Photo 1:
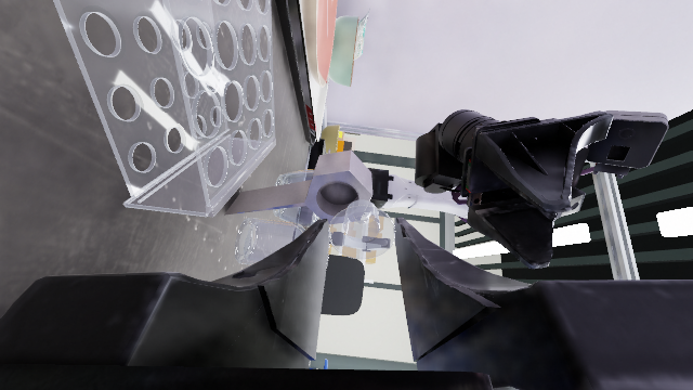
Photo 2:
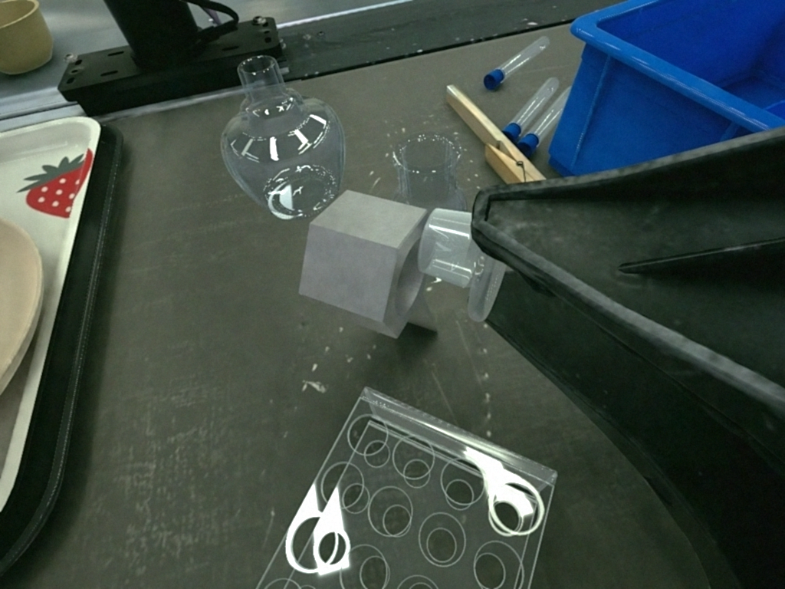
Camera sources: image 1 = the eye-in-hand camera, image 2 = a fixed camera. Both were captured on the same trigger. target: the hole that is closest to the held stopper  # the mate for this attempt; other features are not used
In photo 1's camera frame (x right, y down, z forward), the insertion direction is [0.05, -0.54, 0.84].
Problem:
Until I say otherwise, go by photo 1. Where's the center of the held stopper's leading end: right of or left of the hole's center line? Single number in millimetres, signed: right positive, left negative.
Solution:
16.0

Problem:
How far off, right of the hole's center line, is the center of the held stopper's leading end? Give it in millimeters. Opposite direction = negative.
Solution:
16.0

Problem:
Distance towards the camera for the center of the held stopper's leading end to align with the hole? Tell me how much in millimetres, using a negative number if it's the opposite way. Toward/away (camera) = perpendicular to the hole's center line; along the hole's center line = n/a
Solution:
4.9

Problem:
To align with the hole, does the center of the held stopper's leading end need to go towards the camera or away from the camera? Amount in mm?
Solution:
Towards, 4.9 mm

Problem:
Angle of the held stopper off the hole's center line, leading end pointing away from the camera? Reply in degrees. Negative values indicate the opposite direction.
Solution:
0

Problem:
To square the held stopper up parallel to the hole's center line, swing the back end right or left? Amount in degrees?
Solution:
Left, 1°
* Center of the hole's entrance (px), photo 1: [337, 199]
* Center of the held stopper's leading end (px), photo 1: [361, 212]
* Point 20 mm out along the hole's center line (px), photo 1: [334, 219]
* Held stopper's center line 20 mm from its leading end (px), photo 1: [361, 233]
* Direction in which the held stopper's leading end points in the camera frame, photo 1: [0.04, -0.55, 0.83]
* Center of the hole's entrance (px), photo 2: [412, 277]
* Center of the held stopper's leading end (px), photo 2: [430, 240]
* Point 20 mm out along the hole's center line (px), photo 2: [468, 294]
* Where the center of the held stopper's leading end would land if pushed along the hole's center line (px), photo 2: [414, 236]
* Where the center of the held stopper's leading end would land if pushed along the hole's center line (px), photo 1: [361, 207]
